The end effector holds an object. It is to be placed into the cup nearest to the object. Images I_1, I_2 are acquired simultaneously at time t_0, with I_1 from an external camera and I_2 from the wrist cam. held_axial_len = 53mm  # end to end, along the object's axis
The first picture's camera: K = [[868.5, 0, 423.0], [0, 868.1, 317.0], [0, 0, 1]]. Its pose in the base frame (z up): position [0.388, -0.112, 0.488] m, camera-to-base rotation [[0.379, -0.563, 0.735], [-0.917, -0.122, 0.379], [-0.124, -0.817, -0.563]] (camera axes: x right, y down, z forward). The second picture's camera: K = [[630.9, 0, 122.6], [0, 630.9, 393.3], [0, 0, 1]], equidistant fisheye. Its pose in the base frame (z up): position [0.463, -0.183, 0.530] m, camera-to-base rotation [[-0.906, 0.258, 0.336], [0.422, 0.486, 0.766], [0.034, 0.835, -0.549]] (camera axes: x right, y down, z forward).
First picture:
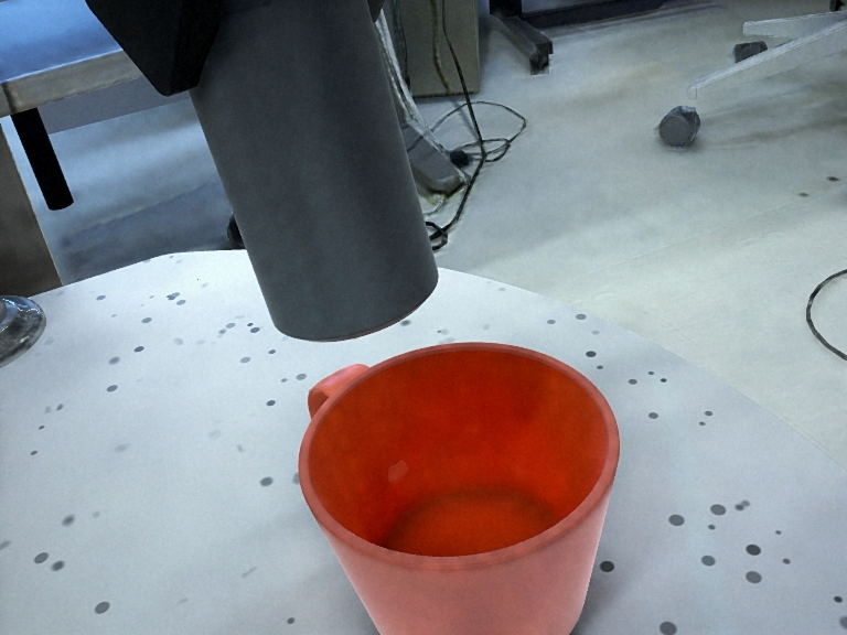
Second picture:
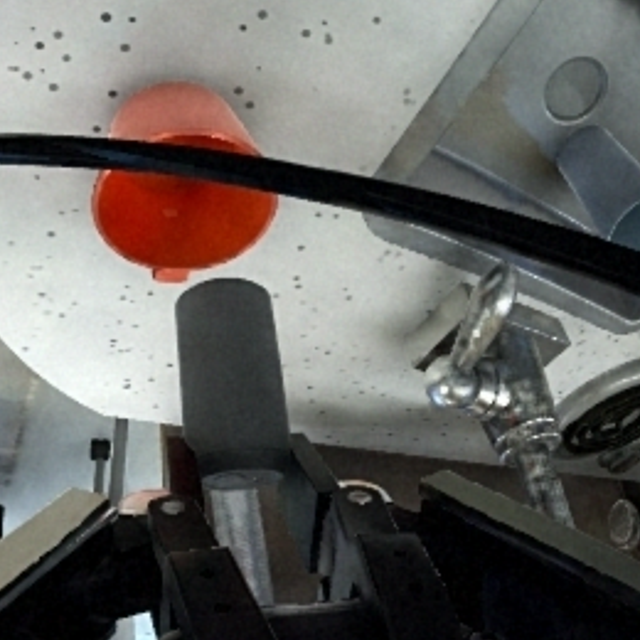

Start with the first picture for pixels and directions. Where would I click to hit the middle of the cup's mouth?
[455, 436]
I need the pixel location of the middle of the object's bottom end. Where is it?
[358, 305]
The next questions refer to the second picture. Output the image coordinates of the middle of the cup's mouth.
[186, 208]
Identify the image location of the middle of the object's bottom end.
[222, 299]
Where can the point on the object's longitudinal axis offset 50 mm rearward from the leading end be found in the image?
[239, 468]
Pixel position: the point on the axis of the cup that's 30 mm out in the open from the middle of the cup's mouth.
[197, 278]
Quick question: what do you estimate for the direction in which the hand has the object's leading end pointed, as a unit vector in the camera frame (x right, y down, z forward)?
[-0.03, -0.92, 0.38]
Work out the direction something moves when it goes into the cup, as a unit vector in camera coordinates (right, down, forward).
[-0.03, -0.84, 0.55]
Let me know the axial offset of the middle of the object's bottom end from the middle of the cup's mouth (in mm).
29 mm
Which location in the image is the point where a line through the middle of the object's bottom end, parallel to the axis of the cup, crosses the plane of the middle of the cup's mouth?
[209, 232]
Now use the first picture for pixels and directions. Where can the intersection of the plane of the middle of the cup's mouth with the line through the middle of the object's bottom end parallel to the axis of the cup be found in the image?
[384, 436]
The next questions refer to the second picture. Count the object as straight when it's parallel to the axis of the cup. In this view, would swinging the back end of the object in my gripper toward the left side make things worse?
Yes
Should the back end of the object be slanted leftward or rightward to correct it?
It should be slanted rightward.
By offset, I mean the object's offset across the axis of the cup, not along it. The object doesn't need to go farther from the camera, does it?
No, it doesn't.
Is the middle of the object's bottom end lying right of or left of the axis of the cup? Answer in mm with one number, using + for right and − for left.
6
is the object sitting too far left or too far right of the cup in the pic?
too far right
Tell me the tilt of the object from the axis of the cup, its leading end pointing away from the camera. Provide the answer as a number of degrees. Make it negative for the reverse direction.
-10.4
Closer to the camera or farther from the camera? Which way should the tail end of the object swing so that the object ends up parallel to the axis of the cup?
closer
